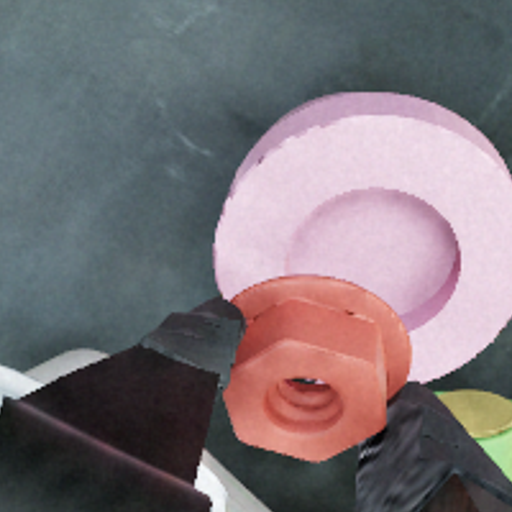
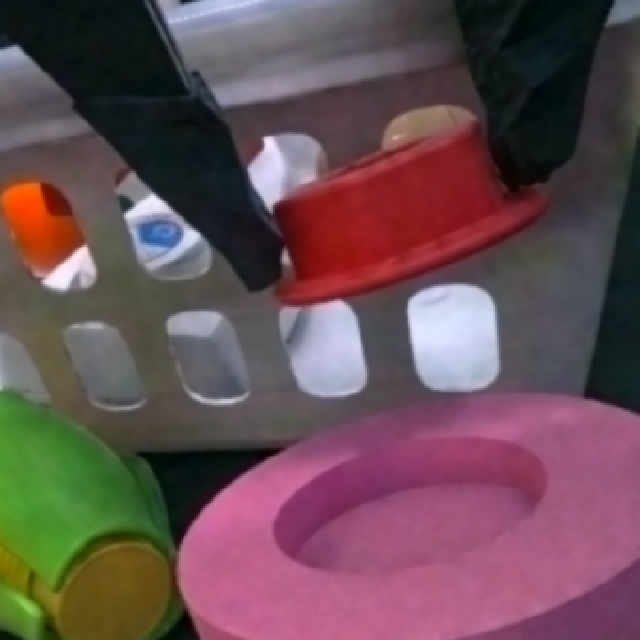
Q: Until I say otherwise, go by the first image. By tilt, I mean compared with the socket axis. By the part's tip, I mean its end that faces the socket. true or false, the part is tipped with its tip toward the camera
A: true
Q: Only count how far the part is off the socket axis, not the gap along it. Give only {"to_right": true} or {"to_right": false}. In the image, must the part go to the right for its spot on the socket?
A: {"to_right": true}
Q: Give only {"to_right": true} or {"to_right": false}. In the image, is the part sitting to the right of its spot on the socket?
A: {"to_right": false}
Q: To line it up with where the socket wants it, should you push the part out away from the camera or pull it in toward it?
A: Push out
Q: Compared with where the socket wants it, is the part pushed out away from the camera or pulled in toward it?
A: Pulled in
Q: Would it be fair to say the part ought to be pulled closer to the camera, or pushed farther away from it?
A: pushed
